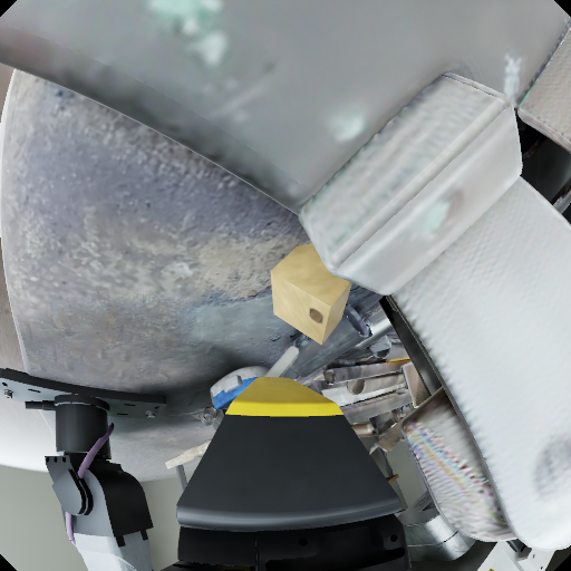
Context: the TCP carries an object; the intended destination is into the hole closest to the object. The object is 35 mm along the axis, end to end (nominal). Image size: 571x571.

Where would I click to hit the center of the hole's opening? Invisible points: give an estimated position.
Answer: x=315, y=315

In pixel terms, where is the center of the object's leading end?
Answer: x=295, y=350

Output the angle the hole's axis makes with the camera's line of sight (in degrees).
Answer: 61°

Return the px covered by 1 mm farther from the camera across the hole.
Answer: 0.9

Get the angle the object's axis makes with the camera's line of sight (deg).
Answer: 53°

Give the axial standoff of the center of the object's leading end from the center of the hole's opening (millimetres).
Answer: 25 mm

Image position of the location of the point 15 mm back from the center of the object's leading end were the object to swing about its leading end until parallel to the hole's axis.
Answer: x=276, y=372

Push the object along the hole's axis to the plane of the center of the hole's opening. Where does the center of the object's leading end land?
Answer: x=323, y=315

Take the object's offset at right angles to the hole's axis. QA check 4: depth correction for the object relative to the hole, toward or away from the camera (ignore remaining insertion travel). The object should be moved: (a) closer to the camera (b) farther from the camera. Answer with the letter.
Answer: b

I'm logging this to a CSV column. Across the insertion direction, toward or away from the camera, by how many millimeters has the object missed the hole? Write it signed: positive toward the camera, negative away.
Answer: 5

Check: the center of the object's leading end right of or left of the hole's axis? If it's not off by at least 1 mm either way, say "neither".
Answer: Right

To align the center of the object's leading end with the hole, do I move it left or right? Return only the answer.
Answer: Left

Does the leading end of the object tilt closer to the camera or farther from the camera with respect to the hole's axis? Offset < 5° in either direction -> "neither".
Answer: Farther

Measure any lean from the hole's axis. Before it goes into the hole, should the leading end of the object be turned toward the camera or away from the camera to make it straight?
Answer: toward

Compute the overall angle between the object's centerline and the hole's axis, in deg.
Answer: 17°
